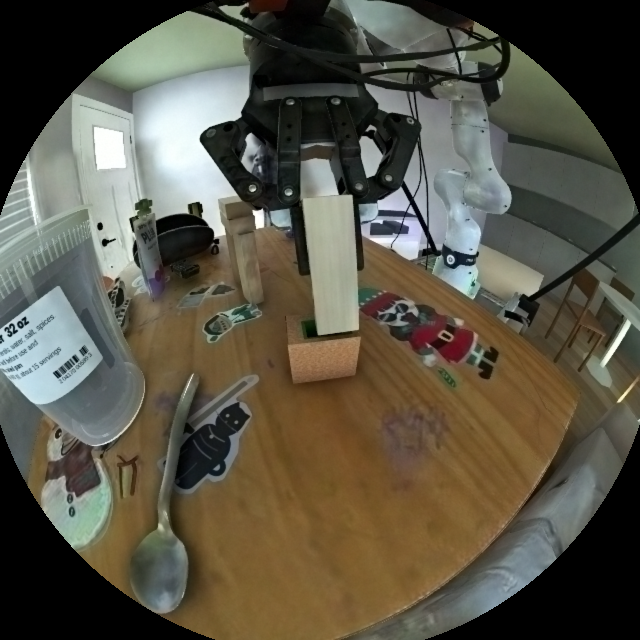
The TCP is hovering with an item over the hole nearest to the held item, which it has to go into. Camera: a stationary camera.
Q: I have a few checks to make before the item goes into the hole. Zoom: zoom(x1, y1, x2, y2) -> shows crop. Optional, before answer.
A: zoom(230, 120, 490, 380)
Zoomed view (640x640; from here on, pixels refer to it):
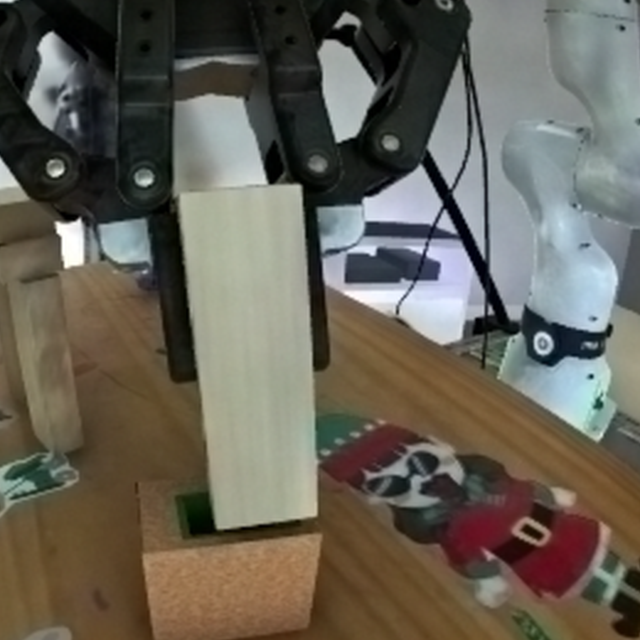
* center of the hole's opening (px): (236, 510)
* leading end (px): (262, 510)
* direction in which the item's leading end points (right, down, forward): [0.10, 0.89, 0.45]
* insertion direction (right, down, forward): [0.01, 0.80, 0.60]
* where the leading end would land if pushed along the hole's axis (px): (261, 522)

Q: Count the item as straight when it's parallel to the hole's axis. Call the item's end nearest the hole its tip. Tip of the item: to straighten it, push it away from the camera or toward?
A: Away

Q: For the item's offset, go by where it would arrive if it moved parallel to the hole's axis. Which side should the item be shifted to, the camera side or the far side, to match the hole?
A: The far side, 5 mm.

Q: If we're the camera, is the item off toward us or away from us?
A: toward us

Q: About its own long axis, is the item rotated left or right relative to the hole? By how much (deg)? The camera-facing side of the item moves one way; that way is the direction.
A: left, 3.2°

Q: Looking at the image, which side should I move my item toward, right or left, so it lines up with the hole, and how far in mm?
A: Left, 7 mm

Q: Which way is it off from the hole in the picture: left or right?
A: Right

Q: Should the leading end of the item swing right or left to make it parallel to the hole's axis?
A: left

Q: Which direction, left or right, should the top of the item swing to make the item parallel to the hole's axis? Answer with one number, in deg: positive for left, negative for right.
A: -5.7
